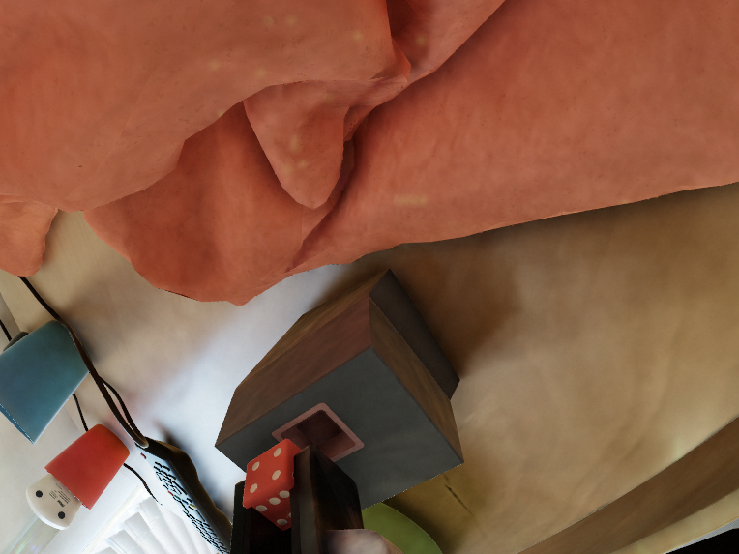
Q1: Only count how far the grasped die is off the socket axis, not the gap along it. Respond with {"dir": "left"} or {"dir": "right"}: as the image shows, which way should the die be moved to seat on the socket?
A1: {"dir": "right"}
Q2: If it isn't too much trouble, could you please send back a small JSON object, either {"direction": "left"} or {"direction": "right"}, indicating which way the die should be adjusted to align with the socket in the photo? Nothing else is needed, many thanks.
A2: {"direction": "right"}
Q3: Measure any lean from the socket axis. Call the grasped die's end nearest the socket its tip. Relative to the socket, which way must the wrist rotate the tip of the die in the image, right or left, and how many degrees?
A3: Right, 6 degrees
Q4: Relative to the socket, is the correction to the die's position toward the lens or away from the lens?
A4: Toward the lens
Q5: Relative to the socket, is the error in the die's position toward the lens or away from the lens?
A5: Away from the lens
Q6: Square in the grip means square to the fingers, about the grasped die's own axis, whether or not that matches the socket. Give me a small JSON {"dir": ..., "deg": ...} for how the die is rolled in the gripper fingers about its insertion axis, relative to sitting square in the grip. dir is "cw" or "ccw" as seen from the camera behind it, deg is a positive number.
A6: {"dir": "ccw", "deg": 4}
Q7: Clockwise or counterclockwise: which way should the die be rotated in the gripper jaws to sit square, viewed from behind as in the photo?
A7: Clockwise
